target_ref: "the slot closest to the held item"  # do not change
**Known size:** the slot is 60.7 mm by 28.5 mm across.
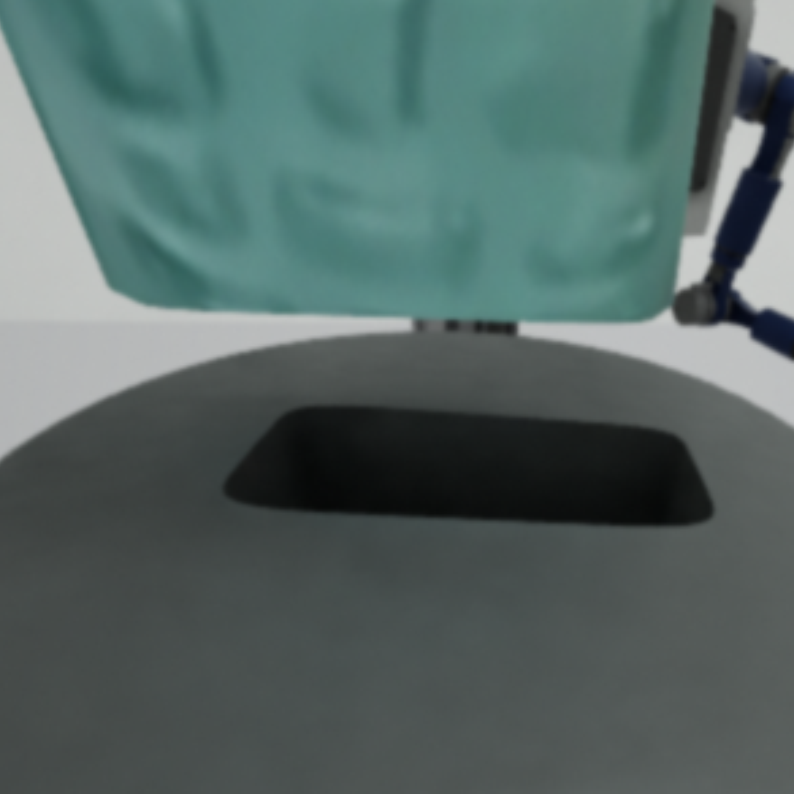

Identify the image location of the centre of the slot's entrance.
(488, 459)
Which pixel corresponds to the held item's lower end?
(422, 284)
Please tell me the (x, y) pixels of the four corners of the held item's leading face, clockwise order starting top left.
(90, 312), (219, 248), (644, 266), (679, 331)
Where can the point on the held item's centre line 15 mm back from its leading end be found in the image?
(406, 144)
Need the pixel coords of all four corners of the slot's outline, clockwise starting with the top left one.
(293, 400), (679, 428), (726, 531), (201, 506)
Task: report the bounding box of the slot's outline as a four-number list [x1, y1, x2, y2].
[201, 400, 726, 531]
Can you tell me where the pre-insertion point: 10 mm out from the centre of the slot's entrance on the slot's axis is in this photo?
(490, 392)
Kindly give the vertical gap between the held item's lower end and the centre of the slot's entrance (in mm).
21.7 mm
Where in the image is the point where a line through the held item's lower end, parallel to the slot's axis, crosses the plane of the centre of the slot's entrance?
(428, 440)
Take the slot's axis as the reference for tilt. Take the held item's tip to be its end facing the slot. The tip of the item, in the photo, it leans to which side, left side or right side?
right
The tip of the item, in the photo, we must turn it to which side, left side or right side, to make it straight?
left
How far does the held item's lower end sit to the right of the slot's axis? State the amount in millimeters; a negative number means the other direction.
-8.3
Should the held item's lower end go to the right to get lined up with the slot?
yes
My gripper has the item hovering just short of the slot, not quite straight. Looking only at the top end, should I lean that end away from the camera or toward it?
Away from the camera.
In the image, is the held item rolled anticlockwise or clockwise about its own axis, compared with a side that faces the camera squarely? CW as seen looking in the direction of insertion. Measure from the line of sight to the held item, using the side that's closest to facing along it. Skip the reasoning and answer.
clockwise
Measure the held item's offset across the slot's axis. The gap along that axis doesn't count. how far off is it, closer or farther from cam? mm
farther, 5.4 mm
